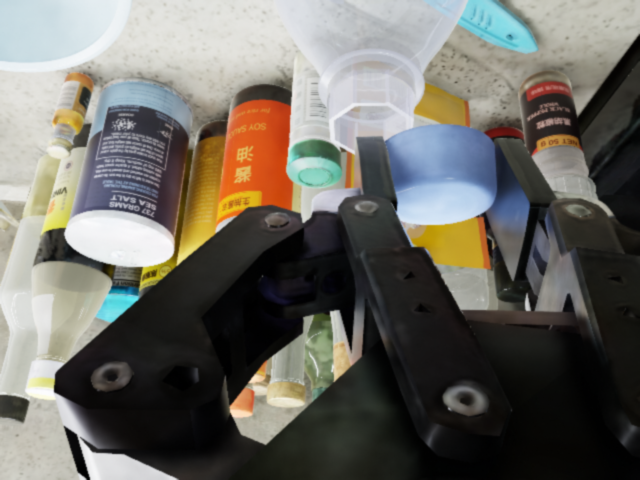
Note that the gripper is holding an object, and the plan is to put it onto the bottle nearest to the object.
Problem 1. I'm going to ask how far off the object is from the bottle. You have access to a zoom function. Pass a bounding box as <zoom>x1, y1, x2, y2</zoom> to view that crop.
<zoom>260, 0, 640, 380</zoom>
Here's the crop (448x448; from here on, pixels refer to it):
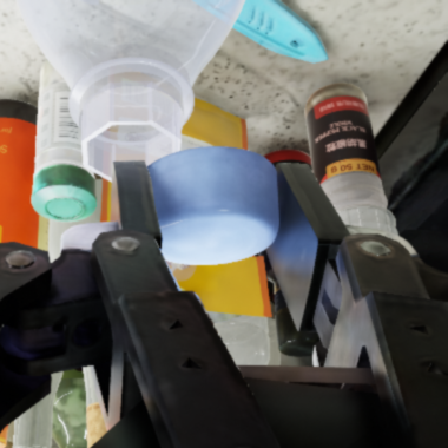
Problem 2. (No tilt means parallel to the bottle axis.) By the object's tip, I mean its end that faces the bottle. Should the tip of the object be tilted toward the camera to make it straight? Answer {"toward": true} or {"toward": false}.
{"toward": false}
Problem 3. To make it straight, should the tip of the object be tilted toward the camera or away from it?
The tip should be tilted 7.0° away from the camera.
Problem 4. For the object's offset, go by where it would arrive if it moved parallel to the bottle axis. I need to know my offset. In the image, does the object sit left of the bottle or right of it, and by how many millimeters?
Right of it, 18 mm
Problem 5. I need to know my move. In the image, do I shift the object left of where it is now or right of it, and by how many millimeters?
Left of it, 18 mm
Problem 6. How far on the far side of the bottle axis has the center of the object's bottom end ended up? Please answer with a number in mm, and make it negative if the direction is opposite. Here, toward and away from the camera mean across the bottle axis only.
-8
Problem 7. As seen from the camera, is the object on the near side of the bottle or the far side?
near
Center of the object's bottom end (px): (205, 181)
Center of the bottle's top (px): (130, 153)
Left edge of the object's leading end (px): (136, 185)
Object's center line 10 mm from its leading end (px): (207, 220)
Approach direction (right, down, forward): [0.03, -0.88, 0.47]
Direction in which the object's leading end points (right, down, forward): [0.01, -0.93, 0.36]
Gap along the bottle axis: 16 mm
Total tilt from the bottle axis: 7.0°
